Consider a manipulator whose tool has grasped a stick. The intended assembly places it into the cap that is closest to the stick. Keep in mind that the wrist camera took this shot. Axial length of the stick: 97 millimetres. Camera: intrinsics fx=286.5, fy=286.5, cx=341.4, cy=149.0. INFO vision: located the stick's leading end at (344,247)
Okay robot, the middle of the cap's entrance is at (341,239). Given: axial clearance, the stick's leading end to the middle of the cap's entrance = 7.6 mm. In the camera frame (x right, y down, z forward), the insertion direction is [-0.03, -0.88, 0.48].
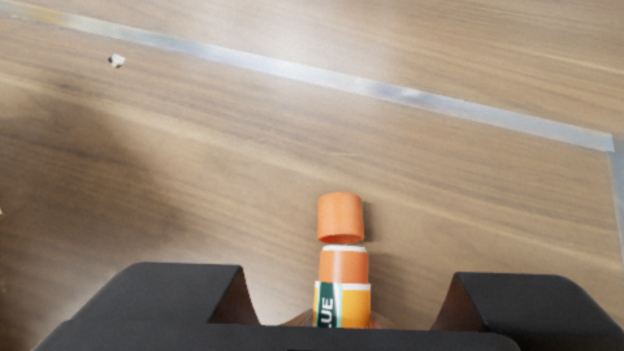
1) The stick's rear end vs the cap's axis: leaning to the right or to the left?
left
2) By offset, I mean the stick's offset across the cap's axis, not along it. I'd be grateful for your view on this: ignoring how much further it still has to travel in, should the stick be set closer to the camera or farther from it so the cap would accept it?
farther
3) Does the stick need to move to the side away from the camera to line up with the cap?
Yes
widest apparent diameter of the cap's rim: 42 px
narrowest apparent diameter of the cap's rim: 9 px
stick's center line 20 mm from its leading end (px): (342,289)
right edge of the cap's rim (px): (362,238)
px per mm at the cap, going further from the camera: 0.3
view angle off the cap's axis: 79 degrees
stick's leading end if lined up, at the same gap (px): (341,252)
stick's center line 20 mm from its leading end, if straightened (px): (346,289)
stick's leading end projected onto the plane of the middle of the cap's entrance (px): (344,232)
